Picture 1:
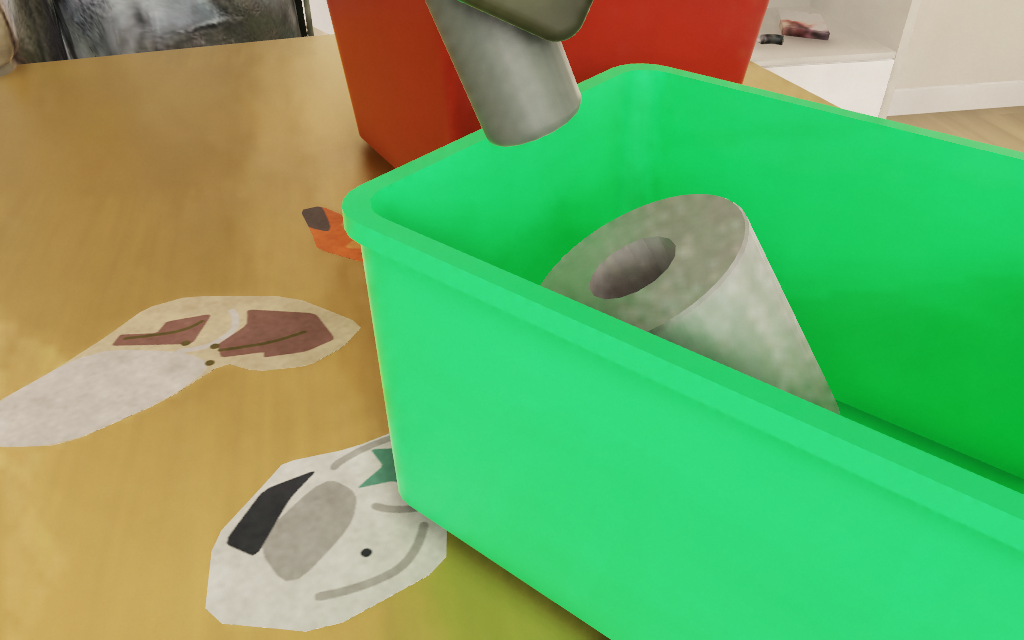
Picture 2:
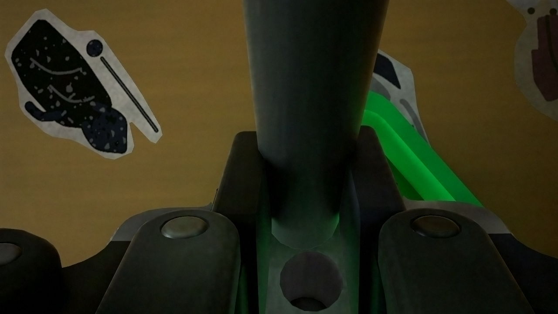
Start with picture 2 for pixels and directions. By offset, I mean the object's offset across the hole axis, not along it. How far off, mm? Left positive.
3.7 mm

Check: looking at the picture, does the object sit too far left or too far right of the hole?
Too far left

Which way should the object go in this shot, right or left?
It should go right.

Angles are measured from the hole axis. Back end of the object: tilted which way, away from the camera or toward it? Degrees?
Toward the camera, 8°

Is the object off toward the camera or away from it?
away

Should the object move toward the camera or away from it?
toward
